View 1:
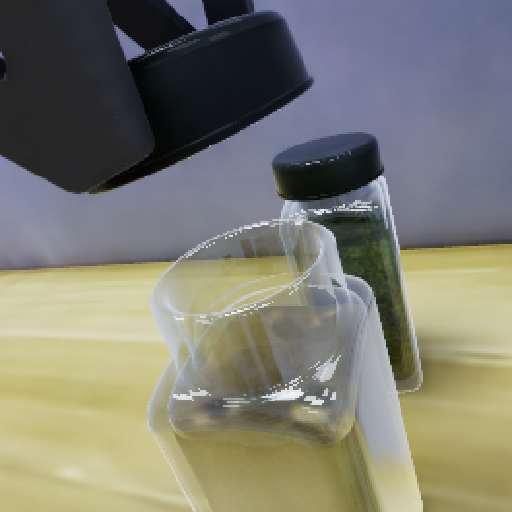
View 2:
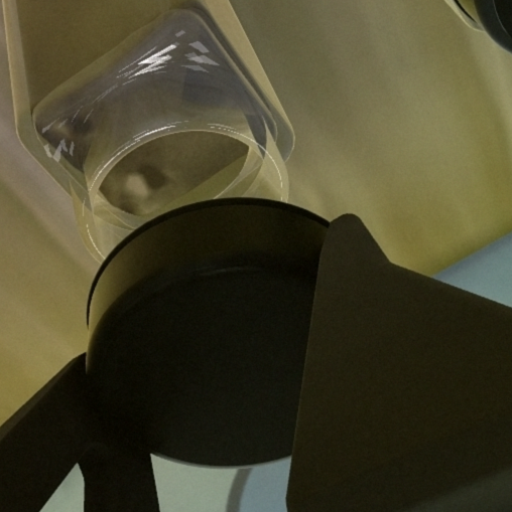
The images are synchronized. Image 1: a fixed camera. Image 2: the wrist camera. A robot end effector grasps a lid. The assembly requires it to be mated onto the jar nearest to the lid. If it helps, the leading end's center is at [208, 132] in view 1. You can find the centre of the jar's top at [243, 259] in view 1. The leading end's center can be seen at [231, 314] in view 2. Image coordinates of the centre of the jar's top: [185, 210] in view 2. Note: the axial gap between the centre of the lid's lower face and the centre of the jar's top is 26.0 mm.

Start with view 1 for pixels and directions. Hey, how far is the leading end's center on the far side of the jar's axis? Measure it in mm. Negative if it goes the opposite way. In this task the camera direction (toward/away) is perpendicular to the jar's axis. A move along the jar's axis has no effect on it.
1.2
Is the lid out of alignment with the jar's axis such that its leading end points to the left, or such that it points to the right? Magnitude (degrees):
right, 11°
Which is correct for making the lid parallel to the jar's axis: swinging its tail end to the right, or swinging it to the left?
right
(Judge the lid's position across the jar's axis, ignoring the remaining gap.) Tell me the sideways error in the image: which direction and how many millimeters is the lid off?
Right, 1.4 mm
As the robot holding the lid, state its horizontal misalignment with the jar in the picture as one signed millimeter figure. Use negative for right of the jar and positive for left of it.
-1.4 mm
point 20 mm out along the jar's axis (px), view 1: [211, 166]
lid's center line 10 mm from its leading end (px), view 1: [179, 80]
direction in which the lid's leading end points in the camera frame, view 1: [0.40, 0.85, 0.35]
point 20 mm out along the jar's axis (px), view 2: [211, 291]
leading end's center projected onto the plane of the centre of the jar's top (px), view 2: [196, 206]
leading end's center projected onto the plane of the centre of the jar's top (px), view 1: [249, 254]
